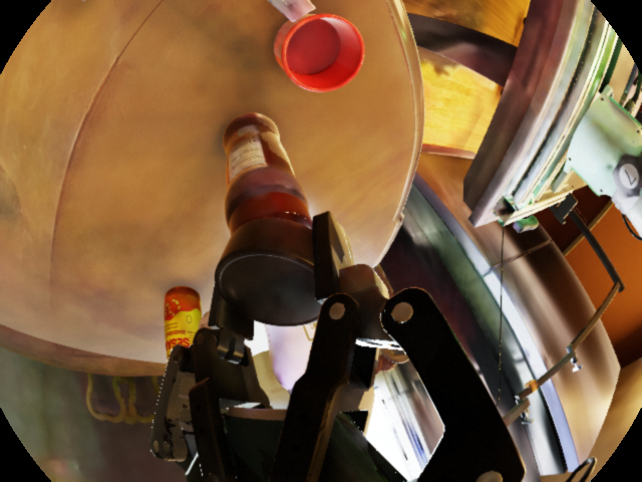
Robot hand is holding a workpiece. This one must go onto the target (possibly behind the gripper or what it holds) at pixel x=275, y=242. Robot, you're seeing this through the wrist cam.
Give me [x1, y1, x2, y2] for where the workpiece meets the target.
[200, 130, 400, 330]
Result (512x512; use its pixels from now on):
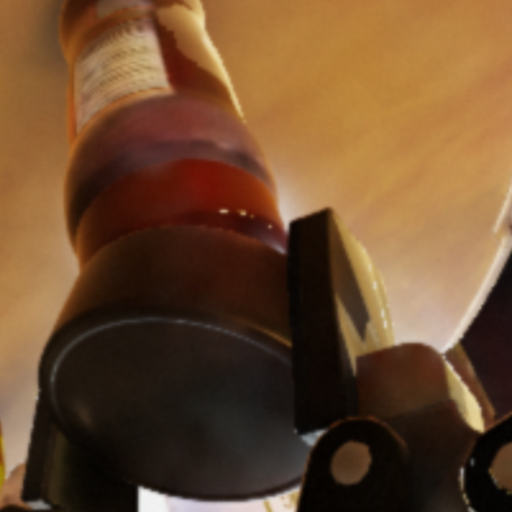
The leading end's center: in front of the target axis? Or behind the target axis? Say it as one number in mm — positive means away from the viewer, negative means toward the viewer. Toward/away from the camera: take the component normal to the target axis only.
0
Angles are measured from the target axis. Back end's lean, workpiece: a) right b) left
b
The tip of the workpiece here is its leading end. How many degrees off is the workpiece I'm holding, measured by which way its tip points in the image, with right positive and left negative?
20.3°
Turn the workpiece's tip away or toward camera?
toward
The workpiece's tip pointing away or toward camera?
away
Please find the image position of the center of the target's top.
[193, 288]
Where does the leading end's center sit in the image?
[206, 339]
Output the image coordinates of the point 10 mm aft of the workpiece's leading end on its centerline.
[197, 381]
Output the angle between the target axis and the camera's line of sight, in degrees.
52.7
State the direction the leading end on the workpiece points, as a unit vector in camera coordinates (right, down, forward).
[0.05, -0.64, 0.77]
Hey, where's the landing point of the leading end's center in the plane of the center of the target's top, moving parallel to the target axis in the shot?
[192, 286]
